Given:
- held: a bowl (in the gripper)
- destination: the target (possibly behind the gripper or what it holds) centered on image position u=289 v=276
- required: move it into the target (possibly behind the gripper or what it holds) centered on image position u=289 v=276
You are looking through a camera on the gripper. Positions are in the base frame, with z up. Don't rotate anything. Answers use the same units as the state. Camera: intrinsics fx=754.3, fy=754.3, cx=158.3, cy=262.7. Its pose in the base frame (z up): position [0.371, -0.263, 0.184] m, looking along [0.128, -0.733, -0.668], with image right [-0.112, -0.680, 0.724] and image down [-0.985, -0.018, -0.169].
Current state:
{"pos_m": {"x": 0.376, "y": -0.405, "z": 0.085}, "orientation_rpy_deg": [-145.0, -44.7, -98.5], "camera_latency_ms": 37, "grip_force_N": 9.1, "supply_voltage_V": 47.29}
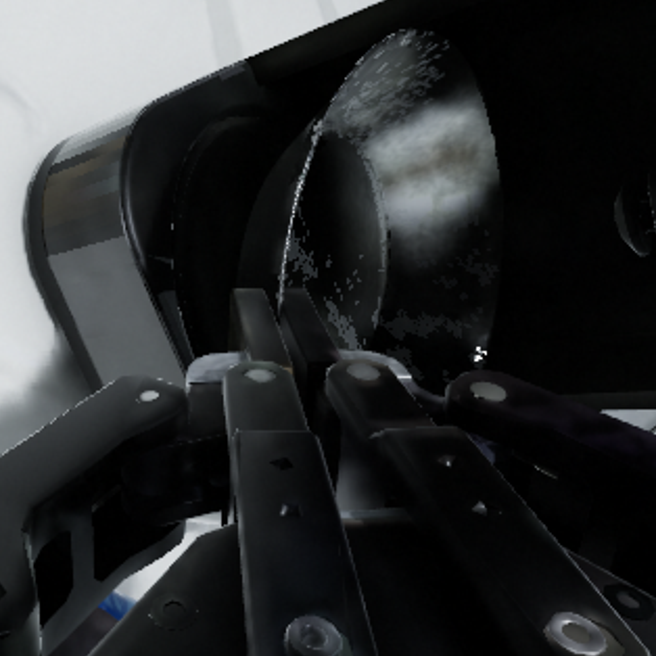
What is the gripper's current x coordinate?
0.376 m
